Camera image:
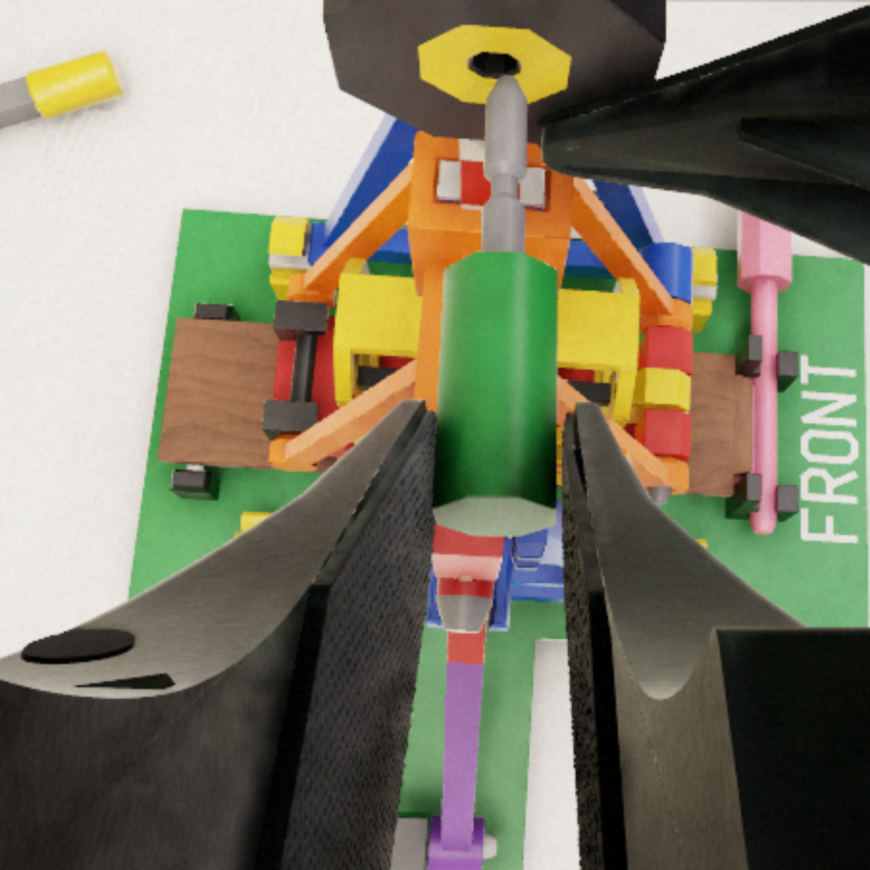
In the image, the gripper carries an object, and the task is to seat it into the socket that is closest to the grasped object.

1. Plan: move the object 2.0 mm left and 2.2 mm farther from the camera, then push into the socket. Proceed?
No. Tilt the object's rear end 10° farther from the camera, pivoting on its leading end. Then make that move, and guide it straight in.
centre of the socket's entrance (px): (494, 67)
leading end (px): (507, 80)
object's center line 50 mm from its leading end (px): (498, 392)
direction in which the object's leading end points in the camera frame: [0.00, -0.92, 0.40]
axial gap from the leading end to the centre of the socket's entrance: 3.2 mm
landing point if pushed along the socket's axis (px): (508, 60)
